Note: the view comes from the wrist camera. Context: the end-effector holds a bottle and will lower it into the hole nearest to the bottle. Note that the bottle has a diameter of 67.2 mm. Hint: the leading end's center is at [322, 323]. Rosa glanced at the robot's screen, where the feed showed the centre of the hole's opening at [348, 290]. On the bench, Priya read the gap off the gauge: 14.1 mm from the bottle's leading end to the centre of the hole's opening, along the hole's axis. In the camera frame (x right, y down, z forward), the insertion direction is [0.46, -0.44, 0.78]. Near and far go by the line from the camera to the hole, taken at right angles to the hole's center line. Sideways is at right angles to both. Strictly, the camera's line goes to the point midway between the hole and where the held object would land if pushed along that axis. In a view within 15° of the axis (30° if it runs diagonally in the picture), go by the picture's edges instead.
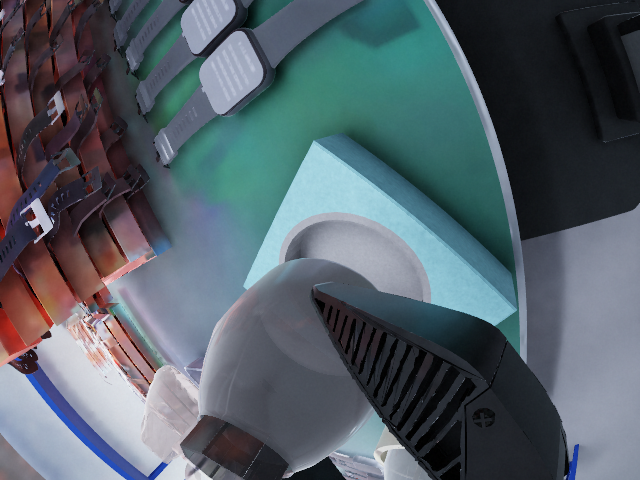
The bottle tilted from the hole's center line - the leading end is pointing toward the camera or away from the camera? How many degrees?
away, 10°
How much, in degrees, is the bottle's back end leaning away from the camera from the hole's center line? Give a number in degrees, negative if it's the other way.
-10
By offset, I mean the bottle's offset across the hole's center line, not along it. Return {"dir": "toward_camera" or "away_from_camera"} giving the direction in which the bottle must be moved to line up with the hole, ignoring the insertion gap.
{"dir": "toward_camera"}
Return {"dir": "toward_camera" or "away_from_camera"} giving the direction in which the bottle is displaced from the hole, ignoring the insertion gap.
{"dir": "away_from_camera"}
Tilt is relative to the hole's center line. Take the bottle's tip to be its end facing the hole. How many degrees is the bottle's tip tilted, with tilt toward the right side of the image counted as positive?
-3°
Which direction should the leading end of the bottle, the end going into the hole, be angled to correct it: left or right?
right
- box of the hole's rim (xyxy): [284, 219, 423, 343]
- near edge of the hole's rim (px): [384, 234]
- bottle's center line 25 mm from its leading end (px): [300, 360]
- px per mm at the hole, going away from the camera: 1.6
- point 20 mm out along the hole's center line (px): [329, 318]
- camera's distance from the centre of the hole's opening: 12.7 cm
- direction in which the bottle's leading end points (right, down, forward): [0.35, -0.33, 0.88]
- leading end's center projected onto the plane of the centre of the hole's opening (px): [335, 305]
